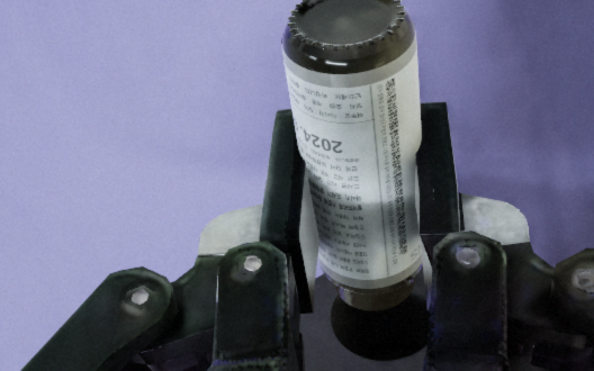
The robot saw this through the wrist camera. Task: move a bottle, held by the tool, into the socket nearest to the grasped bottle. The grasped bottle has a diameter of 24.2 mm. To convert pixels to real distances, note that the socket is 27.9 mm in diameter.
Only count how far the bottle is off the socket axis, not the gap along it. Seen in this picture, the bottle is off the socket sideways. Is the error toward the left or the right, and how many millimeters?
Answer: Toward the left, 2 mm
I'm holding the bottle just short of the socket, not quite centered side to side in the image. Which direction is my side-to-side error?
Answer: Leftward.
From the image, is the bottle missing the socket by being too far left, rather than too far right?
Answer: Yes
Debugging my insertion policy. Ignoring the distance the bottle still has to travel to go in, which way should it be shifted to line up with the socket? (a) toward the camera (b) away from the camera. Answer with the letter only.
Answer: b
